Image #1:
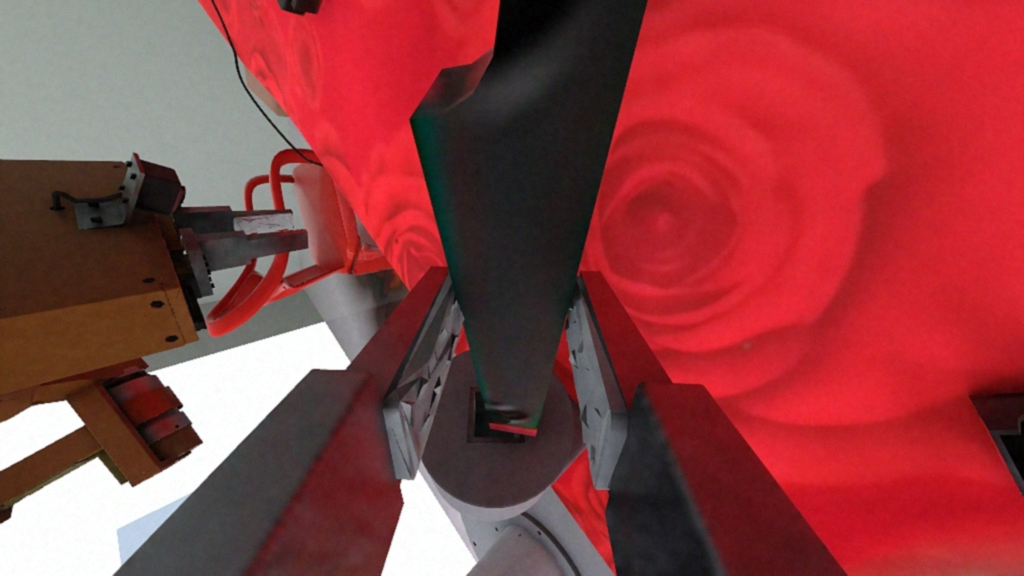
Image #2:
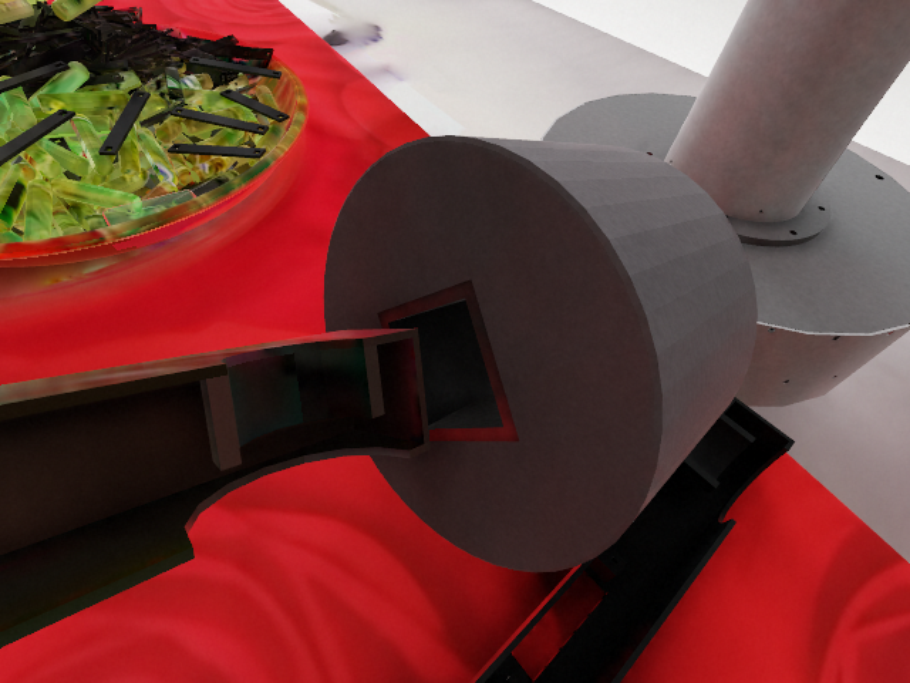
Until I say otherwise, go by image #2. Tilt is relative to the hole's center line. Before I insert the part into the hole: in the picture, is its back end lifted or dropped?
Lifted

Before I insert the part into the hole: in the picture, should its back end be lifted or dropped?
Dropped

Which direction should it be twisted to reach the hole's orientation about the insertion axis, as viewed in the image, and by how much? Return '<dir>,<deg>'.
counterclockwise,10

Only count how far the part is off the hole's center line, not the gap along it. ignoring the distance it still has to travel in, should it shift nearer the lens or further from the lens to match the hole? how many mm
nearer the lens, 10 mm

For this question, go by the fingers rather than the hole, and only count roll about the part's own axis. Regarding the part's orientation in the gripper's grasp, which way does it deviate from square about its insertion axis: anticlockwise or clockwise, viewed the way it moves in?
Clockwise

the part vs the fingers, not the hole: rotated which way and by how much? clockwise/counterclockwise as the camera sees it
clockwise, 7°

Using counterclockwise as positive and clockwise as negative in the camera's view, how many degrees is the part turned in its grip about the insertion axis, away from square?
-7°

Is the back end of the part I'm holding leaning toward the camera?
Yes.
